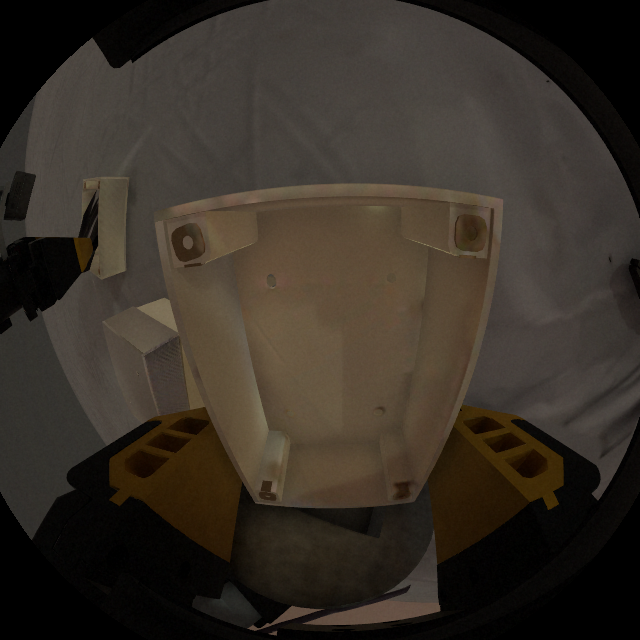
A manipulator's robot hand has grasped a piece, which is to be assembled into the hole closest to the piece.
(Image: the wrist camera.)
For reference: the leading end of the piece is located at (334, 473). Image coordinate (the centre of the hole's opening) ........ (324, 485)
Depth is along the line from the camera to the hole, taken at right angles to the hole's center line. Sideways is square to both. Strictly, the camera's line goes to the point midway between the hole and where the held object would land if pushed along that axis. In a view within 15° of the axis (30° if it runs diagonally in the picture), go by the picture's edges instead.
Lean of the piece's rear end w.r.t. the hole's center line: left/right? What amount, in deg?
Left, 13°

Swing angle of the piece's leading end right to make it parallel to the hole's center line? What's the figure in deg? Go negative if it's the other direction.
-13

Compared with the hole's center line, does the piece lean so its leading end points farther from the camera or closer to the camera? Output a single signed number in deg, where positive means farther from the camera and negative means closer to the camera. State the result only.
+7

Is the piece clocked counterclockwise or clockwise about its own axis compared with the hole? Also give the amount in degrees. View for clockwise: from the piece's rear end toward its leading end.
Counterclockwise, 18°

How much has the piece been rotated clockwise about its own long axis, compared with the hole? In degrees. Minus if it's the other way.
-18
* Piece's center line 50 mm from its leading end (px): (333, 399)
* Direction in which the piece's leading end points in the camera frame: [0.05, 0.89, 0.45]
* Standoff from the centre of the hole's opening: 14 mm
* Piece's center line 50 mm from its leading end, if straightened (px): (373, 400)
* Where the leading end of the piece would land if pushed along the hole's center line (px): (327, 485)
